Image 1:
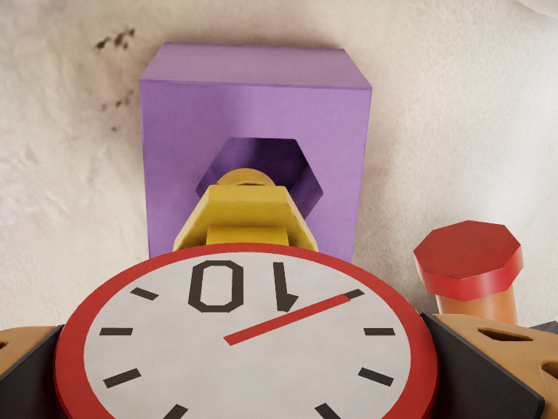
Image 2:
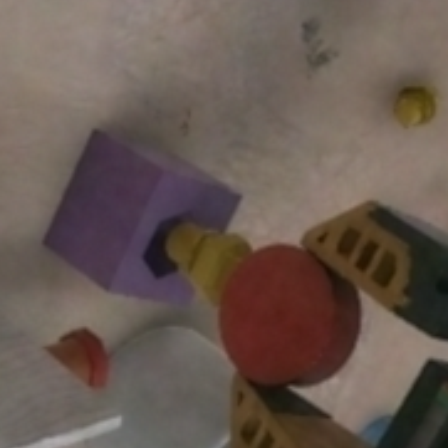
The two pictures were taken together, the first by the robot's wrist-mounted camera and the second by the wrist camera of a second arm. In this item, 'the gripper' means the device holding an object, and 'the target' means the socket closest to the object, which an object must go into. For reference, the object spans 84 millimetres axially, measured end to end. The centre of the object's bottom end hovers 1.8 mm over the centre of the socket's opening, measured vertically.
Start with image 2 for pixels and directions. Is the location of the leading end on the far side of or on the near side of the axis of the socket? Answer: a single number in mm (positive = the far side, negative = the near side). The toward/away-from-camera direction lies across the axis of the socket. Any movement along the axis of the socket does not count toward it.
-1.0
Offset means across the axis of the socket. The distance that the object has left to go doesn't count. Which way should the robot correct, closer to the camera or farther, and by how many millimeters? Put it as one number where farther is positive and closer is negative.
+1.0 mm
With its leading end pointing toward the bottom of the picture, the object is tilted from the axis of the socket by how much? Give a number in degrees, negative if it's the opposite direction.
-0.7
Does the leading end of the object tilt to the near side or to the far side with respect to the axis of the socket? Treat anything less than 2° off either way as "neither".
neither
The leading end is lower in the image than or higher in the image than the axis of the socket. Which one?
Higher
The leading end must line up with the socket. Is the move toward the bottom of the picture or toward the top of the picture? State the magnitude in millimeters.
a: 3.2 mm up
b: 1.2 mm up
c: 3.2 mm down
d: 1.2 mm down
c
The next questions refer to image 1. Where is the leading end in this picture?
(245, 195)
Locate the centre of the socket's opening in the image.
(259, 191)
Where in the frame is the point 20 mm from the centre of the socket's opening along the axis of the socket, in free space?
(261, 233)
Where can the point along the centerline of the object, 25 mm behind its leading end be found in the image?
(246, 250)
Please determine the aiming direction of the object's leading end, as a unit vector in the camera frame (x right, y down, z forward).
[-0.06, -0.44, 0.90]
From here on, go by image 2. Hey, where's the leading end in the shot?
(179, 239)
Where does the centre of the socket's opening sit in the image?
(173, 245)
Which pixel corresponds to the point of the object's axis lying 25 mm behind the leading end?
(223, 269)
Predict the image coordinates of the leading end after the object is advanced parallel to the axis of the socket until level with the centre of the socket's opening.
(176, 237)
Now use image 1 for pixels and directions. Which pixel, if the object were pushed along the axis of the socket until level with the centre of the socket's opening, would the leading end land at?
(245, 192)
